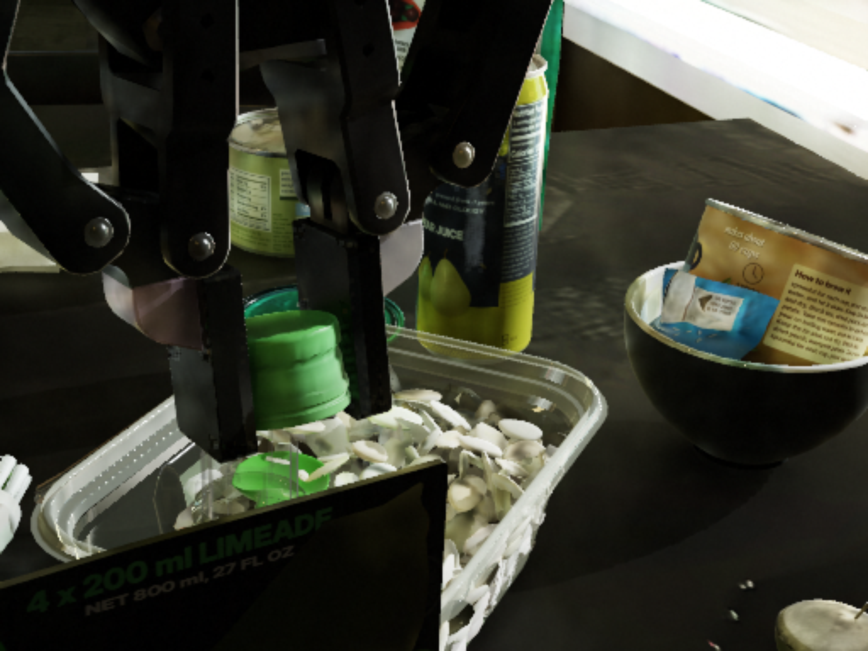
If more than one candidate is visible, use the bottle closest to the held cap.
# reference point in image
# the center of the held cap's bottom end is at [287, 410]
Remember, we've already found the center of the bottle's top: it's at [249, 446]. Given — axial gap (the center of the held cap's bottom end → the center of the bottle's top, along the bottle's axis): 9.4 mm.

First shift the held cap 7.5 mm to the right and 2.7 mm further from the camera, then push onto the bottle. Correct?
No. That move goes the wrong way. Swing the held cap's rear end 9° to the right and 13° nearer to the camera, pivoting on its bottom. Move the held cap 7.5 mm to the left and 2.7 mm further from the camera. Then push it straight on.
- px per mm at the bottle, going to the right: 5.0
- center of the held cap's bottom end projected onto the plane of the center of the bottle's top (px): [287, 452]
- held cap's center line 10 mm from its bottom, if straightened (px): [287, 365]
